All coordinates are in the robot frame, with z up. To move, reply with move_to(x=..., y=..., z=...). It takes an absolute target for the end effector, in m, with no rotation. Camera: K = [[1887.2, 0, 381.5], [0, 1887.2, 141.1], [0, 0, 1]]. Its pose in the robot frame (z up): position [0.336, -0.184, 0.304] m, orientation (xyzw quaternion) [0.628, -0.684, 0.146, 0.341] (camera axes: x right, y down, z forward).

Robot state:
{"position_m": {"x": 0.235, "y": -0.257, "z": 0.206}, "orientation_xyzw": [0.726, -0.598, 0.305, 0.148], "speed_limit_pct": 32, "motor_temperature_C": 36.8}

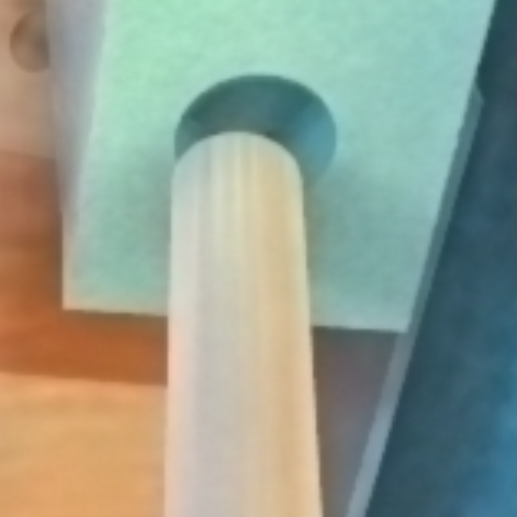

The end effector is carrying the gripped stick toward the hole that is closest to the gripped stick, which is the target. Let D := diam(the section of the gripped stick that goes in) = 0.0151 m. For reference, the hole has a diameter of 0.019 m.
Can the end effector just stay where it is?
move_to(x=0.235, y=-0.257, z=0.206)
